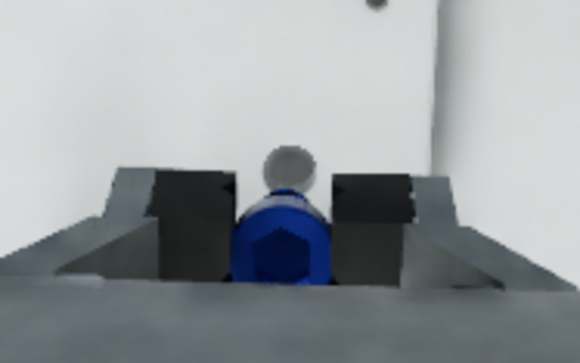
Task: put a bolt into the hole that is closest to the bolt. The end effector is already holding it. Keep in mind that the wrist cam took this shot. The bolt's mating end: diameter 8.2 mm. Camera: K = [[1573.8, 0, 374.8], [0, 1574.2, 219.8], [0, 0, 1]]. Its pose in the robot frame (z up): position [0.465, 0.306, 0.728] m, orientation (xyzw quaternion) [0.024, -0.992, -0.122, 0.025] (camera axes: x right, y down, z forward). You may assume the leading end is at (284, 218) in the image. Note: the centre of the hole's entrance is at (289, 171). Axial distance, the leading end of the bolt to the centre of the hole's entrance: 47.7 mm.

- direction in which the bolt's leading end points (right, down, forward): [-0.04, -0.17, 0.98]
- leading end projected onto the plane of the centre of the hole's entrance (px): (288, 148)
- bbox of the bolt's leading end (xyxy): [254, 188, 315, 248]
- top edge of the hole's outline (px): (289, 145)
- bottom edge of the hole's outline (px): (290, 198)

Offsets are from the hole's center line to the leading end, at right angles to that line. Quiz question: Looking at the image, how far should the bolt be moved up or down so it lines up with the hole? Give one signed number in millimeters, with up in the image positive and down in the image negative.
-4.0 mm

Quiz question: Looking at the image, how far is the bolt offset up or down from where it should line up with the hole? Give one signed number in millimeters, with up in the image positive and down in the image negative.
+4.0 mm
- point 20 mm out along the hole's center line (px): (288, 199)
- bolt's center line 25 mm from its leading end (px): (282, 254)

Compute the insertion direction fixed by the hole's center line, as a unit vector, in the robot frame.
[0.00, 0.00, -1.00]

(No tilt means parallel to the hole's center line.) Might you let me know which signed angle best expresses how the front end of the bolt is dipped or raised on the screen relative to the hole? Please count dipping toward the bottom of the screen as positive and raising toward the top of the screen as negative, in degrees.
+4°

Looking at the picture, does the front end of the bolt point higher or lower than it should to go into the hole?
lower

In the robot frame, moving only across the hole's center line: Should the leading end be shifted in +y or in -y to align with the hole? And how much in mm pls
+y, 4.0 mm

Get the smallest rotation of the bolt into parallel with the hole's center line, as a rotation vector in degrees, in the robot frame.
[-4, 0, 0]

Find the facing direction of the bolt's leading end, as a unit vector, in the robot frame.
[-0.01, 0.07, -1.00]
